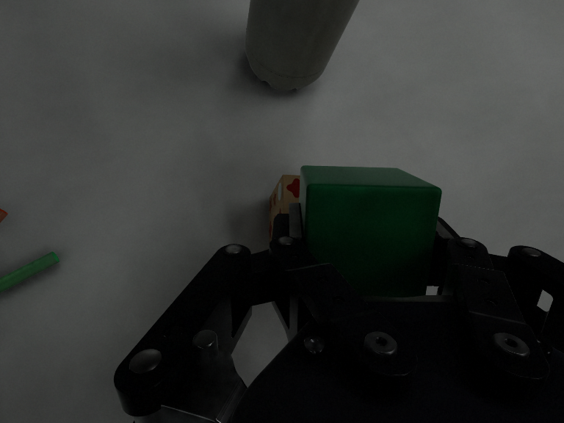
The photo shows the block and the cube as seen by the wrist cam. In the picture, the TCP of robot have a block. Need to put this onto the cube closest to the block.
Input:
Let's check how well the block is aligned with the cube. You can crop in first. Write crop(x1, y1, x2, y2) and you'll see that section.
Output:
crop(180, 90, 420, 330)
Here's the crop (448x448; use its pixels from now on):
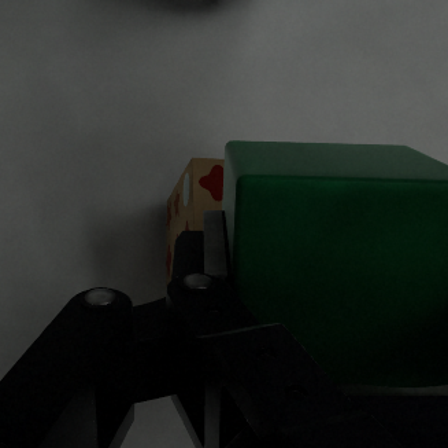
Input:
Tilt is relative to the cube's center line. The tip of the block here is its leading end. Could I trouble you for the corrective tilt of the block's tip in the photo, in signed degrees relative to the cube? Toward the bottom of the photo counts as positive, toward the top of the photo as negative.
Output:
+30°
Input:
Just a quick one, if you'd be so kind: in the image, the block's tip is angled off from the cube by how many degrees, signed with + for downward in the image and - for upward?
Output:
-30°
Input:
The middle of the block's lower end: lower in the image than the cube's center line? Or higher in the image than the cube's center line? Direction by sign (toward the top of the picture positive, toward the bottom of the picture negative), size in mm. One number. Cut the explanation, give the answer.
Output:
-5.5
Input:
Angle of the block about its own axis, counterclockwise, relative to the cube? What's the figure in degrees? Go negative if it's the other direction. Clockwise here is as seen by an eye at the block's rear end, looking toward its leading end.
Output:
+1
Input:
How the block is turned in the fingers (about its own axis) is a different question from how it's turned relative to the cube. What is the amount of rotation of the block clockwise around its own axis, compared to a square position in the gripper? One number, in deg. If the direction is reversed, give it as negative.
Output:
+1
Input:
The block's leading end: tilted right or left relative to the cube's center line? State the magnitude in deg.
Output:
Right, 10 degrees
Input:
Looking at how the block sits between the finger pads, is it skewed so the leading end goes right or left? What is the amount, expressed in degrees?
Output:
0 degrees
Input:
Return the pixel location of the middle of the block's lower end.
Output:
(309,230)
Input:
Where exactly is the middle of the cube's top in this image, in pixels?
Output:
(272,237)
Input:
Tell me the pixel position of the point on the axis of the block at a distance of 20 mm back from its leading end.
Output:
(324,253)
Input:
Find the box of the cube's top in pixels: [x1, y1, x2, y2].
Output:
[192, 155, 353, 319]
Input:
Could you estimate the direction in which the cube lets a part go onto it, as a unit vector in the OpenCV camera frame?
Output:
[-0.21, 0.23, 0.95]
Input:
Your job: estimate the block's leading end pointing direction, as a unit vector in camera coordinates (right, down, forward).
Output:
[0.00, -0.28, 0.96]
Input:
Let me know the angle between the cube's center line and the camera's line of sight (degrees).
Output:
23 degrees
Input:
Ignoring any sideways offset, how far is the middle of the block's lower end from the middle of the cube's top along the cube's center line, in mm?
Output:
32.6 mm
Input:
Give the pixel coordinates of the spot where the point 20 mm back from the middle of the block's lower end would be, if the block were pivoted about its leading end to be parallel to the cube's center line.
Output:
(340,212)
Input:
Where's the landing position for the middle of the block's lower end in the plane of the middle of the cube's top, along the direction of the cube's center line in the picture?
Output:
(271,253)
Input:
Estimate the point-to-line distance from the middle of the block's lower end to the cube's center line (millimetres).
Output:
5.5 mm
